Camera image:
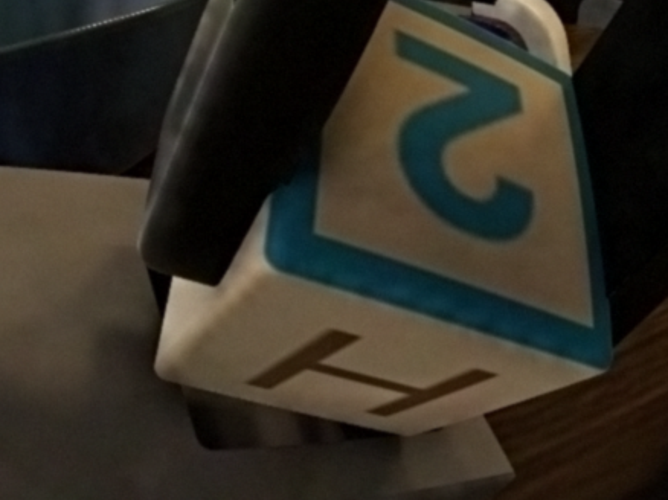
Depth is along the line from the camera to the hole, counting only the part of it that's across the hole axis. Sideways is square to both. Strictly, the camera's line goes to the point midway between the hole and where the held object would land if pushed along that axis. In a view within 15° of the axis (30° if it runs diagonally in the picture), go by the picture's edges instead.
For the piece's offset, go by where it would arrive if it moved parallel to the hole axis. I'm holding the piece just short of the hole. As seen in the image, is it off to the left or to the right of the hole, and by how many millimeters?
To the left, 1.1 mm
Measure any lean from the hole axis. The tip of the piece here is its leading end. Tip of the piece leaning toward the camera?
No
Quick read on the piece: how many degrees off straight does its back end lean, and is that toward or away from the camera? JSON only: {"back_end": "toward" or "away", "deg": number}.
{"back_end": "toward", "deg": 23.5}
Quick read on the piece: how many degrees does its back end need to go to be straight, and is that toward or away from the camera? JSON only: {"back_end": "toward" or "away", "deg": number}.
{"back_end": "away", "deg": 23.5}
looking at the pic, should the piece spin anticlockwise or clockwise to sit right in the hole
anticlockwise
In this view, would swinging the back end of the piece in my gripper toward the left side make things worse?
No
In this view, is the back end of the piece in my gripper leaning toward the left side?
No
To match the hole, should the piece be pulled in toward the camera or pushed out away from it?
Pushed out
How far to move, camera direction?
1.1 mm away from the camera.
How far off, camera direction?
1.1 mm too close to the camera.
